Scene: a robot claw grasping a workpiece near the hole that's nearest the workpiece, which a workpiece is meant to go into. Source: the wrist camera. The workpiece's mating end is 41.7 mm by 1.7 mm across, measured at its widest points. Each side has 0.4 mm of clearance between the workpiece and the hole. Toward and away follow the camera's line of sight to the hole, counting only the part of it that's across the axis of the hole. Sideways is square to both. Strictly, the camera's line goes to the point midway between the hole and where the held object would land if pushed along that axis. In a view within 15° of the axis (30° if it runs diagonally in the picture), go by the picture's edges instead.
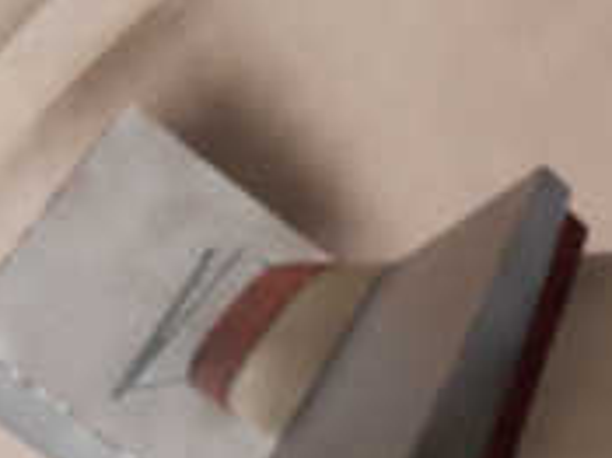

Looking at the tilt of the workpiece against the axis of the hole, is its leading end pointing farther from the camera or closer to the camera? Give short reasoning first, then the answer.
Leading end at [187, 314]
50 mm back along its center line: [241, 330]
If it were straight, that would be at [291, 255]
The difference has a component of 73.7 px closer to the camera
At about 5.25 px/mm, that's 73.7 / 5.25 = 14.0 mm
Its rear end leans asin(14.0 / 50) = 16° that way, so its leading end points farther from the camera
=> farther

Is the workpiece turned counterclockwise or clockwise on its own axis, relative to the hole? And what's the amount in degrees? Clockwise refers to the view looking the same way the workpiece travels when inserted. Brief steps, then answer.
Across its leading end, its midline runs from [126, 387] to [246, 241]
Matched to the hole, that would run from [130, 390] to [242, 238]
So it's rolled about 3° clockwise
=> clockwise, 3 deg

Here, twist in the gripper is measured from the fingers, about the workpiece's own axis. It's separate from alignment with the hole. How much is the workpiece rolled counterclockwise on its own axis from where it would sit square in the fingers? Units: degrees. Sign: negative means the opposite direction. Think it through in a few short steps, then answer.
Across its leading end, its midline runs from [126, 387] to [246, 241]
Square in the fingers, that would run from [127, 388] to [245, 240]
So it's rolled about 1° clockwise
=> -1

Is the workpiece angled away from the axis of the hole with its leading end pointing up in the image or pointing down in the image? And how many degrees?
up, 8 deg

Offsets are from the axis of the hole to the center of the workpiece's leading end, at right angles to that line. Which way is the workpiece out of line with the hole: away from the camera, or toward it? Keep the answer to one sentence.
It is out of line away from the camera.
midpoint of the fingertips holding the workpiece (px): [535, 306]
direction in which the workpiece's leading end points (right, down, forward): [-0.25, 0.20, 0.95]
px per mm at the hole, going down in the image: 4.6
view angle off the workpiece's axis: 11 deg
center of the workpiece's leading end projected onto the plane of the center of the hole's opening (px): [173, 321]
